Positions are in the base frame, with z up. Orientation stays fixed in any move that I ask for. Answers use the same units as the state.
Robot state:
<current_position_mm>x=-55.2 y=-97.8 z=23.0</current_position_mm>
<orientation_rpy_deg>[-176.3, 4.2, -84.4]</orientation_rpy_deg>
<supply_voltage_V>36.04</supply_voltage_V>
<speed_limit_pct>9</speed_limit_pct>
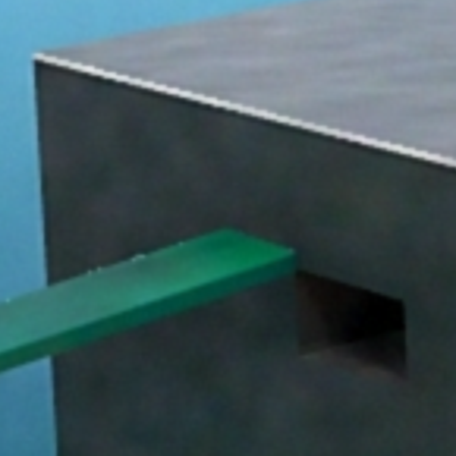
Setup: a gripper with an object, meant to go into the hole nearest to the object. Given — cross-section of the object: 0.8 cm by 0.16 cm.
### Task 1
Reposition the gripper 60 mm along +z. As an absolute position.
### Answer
x=-55.2 y=-97.8 z=83.0
